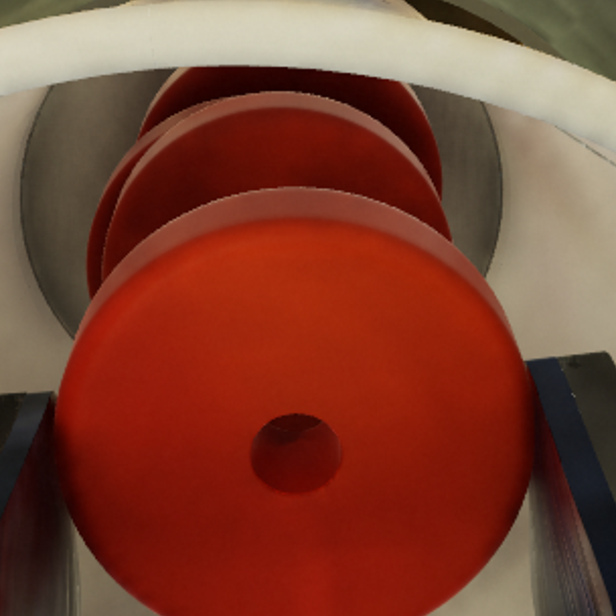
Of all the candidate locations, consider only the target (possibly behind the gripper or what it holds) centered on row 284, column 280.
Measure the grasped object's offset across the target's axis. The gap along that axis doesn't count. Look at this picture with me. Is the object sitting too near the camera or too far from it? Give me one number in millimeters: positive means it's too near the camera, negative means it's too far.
+3 mm
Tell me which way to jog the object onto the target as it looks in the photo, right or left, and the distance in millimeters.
Left, 1 millimeter
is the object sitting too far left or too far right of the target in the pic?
too far right
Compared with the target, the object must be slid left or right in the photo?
Left
